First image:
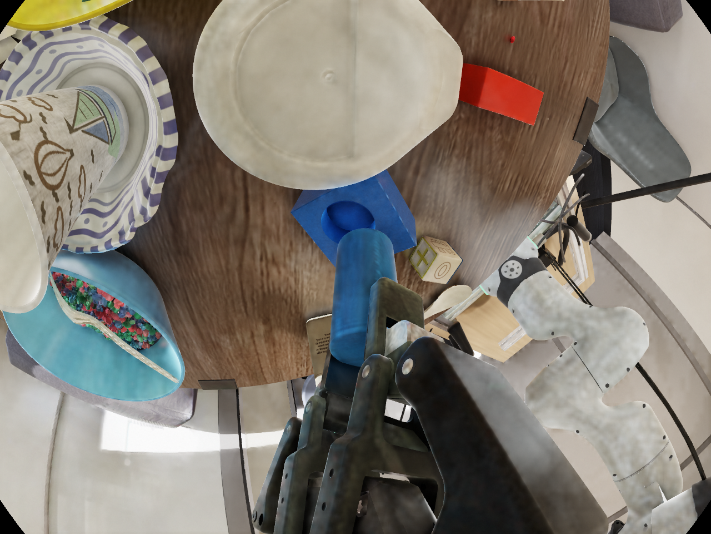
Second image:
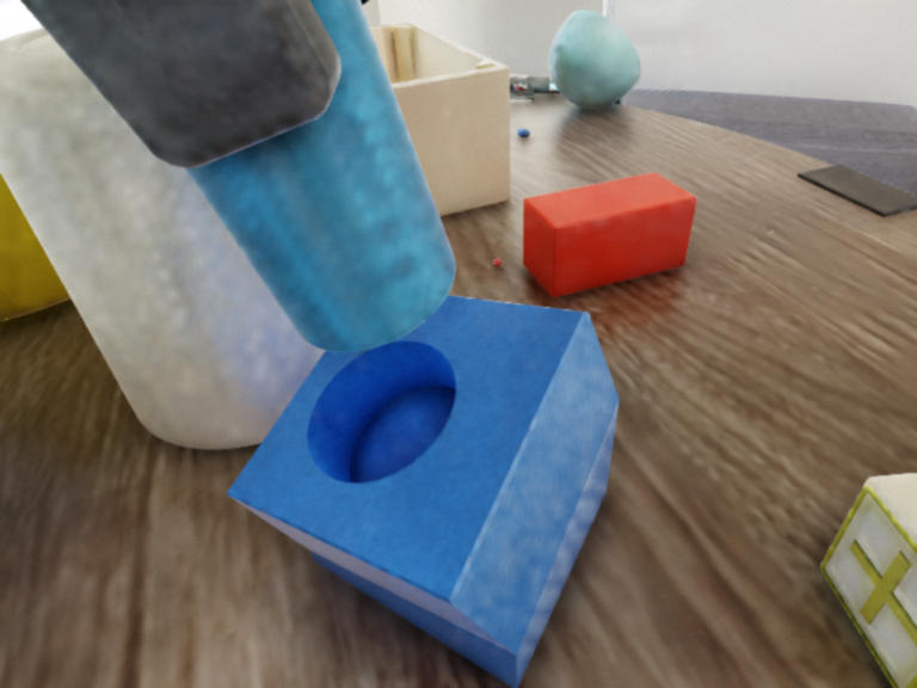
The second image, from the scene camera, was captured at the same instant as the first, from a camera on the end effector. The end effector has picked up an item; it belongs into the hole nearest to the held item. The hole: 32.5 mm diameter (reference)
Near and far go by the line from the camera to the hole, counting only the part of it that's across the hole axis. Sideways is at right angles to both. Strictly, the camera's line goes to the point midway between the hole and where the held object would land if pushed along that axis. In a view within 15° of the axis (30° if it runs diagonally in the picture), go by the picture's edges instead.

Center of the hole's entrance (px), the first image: (347, 224)
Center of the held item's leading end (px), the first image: (365, 249)
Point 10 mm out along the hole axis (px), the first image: (345, 234)
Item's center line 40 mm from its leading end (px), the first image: (366, 310)
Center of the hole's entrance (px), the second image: (379, 406)
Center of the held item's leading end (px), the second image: (374, 289)
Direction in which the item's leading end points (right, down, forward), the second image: [0.28, 0.66, 0.70]
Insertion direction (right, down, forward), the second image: [0.38, 0.61, 0.70]
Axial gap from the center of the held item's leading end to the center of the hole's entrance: 23 mm
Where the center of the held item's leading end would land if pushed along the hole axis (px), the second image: (430, 367)
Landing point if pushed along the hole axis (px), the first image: (368, 225)
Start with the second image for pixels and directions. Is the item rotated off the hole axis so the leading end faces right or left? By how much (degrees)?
Left, 6°
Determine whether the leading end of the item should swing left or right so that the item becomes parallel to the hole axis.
Right
